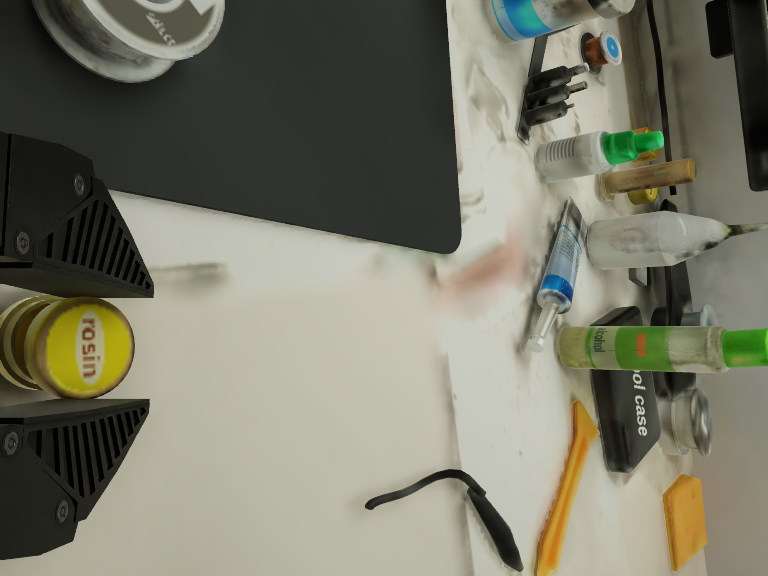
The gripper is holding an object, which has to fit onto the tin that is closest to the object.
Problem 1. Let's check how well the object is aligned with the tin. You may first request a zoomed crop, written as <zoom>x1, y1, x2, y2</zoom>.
<zoom>0, 250, 180, 430</zoom>
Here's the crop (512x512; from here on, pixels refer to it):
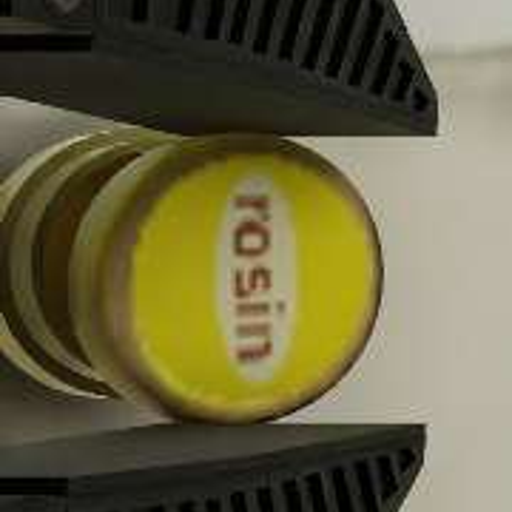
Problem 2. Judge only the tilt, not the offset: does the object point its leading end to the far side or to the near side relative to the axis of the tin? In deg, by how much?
near side, 3 deg
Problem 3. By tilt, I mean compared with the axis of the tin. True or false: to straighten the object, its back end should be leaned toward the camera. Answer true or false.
true
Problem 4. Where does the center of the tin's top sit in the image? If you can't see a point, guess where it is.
(164, 261)
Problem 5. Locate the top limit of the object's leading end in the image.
(213, 135)
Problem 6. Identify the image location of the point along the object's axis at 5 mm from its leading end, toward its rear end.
(240, 278)
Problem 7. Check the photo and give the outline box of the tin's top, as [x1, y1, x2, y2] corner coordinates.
[30, 137, 285, 385]
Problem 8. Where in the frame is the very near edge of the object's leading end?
(67, 288)
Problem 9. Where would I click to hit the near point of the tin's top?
(30, 268)
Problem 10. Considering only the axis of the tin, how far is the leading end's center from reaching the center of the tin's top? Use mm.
13.0 mm
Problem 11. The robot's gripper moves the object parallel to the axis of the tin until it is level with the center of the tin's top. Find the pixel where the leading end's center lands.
(166, 281)
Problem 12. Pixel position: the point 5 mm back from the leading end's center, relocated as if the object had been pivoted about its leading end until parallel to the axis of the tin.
(237, 277)
